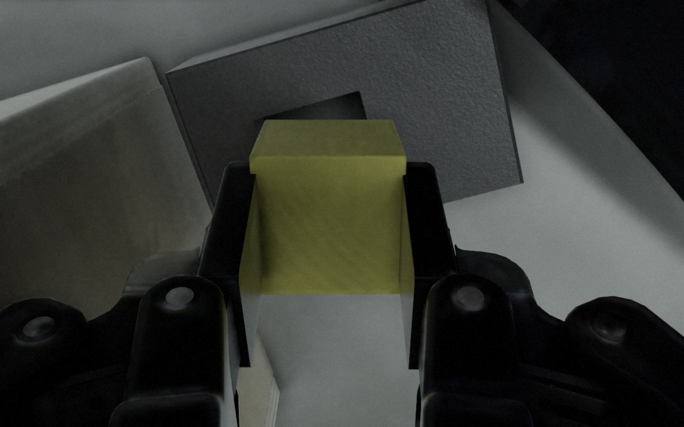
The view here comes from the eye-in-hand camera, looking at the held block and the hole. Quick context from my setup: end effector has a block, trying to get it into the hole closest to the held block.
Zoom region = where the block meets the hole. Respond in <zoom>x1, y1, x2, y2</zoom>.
<zoom>150, 0, 460, 310</zoom>
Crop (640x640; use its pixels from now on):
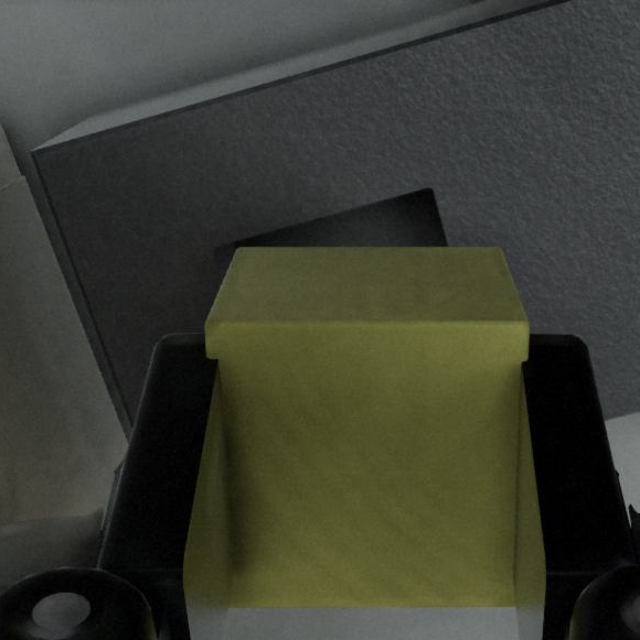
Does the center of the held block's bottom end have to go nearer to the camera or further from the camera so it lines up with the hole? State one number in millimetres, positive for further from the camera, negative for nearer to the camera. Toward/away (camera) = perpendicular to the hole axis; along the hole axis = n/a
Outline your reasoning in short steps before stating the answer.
Leading end at (370, 371), hole at (353, 324)
Gap along the axis ≈ 33.4 mm
Pushed straight in, it lands at (375, 300)
Its miss has a component of 26.9 px nearer to the camera
Scale that way ≈ 6.93 px/mm
Offset = 26.9 / 6.93 = 3.9 mm
Answer: 3.9
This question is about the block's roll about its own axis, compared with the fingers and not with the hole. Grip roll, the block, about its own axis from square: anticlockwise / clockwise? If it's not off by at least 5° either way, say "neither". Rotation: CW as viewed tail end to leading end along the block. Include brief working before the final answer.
Across its leading end, its midline runs from (241, 371) to (498, 371)
Square in the fingers, that would run from (241, 372) to (498, 371)
So it's rolled about 0°
Answer: neither
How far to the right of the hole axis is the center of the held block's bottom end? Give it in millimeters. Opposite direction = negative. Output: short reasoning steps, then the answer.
Leading end at (370, 371), hole at (353, 324)
Gap along the axis ≈ 33.4 mm
Pushed straight in, it lands at (375, 300)
Its miss has a component of 19.8 px to the right
Scale that way ≈ 7.16 px/mm
Offset = 19.8 / 7.16 = 2.8 mm
Answer: 2.8
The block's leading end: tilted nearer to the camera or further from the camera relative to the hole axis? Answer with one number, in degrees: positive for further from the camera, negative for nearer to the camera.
-1
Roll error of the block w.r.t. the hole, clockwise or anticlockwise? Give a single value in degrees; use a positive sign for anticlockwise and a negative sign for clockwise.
-16
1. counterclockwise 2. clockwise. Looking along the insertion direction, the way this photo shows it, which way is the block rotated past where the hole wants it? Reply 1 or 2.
2
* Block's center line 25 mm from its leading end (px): (367, 453)
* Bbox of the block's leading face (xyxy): [236, 245, 502, 489]
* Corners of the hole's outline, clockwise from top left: (211, 248), (432, 186), (489, 398), (279, 453)
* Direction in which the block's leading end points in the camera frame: [-0.01, -0.37, 0.93]
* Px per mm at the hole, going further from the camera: 6.9
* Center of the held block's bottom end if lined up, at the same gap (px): (343, 400)
